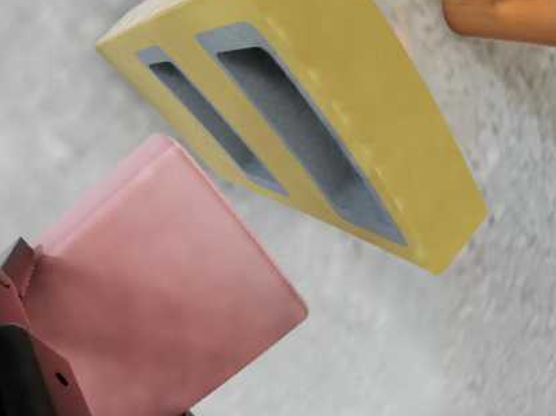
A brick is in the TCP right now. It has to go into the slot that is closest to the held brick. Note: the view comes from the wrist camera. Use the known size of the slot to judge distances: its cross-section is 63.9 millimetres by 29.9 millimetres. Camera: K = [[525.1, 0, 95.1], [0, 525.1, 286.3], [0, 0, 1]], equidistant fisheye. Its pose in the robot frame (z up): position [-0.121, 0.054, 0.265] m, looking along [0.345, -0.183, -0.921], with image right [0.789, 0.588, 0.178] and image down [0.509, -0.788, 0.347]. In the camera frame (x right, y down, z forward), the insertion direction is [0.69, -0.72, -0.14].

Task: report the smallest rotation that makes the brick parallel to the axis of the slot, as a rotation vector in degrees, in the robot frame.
[-8, 1, 3]
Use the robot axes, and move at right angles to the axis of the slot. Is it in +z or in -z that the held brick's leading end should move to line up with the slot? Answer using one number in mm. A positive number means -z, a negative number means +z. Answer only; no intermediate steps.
4
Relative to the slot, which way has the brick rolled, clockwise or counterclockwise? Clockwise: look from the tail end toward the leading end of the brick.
counterclockwise
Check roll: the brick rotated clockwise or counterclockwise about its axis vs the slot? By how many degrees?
counterclockwise, 4 degrees
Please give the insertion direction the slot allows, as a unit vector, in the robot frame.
[0.13, 0.99, 0.00]
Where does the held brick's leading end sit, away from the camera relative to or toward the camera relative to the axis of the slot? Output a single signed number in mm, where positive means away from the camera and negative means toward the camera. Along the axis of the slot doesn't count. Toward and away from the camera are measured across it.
-4
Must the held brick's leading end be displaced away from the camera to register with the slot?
yes
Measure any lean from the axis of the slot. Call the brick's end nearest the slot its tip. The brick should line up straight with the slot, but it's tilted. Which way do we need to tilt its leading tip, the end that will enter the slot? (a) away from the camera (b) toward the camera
a
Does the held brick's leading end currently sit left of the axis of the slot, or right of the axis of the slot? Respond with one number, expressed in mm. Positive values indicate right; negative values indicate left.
2
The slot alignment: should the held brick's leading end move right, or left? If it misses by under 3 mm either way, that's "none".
none
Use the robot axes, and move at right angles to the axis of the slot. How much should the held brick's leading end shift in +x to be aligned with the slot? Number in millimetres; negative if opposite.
1
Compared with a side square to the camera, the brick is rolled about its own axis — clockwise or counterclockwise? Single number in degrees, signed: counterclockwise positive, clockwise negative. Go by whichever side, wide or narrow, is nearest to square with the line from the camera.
-23
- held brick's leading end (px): (239, 219)
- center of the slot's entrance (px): (307, 138)
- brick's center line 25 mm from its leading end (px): (167, 280)
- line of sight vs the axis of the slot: 70 degrees
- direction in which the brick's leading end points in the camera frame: [0.74, -0.63, -0.24]
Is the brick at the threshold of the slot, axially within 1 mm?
no
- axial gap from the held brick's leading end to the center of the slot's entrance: 31 mm
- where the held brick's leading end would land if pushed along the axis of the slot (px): (314, 138)
